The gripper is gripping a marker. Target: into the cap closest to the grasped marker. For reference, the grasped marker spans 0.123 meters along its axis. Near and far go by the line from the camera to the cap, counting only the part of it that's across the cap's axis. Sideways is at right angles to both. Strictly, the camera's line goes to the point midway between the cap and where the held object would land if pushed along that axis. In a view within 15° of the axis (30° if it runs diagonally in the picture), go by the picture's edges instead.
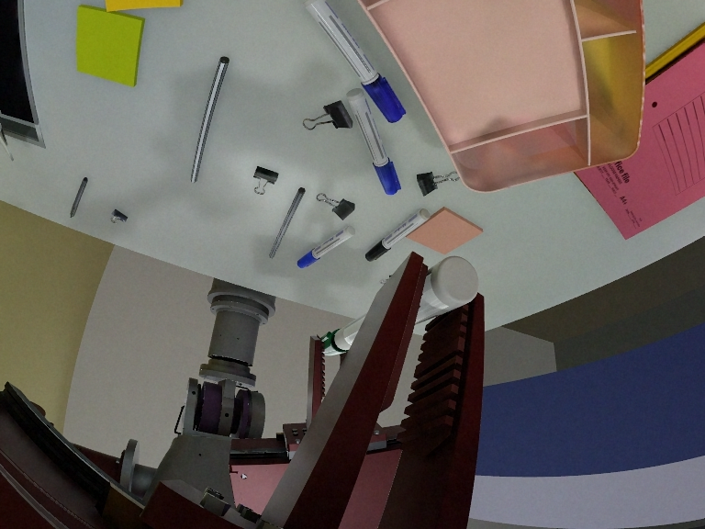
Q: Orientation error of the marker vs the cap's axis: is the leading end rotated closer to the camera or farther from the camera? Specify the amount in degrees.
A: 1° farther

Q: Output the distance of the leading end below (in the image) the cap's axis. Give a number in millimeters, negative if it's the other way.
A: 0.3

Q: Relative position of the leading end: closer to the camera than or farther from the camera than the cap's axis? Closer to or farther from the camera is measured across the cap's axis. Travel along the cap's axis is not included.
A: Closer

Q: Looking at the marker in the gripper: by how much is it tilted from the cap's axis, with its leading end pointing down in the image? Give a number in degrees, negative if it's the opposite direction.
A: -1

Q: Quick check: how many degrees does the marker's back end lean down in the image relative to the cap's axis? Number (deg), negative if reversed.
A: 1

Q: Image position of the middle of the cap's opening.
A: (342, 340)

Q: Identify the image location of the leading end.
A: (344, 339)

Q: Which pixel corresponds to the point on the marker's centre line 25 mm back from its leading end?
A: (356, 333)

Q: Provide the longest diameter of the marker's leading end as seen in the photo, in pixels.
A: 22

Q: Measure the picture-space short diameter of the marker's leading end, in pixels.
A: 21

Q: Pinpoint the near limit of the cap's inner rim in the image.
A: (332, 345)

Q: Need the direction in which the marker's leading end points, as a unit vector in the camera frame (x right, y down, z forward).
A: [-0.27, 0.34, 0.90]

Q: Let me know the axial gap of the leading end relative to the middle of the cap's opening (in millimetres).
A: 13.2

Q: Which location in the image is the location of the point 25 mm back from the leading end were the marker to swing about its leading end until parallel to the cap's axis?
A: (356, 332)

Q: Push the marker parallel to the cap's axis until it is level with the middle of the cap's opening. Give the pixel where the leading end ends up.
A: (339, 342)
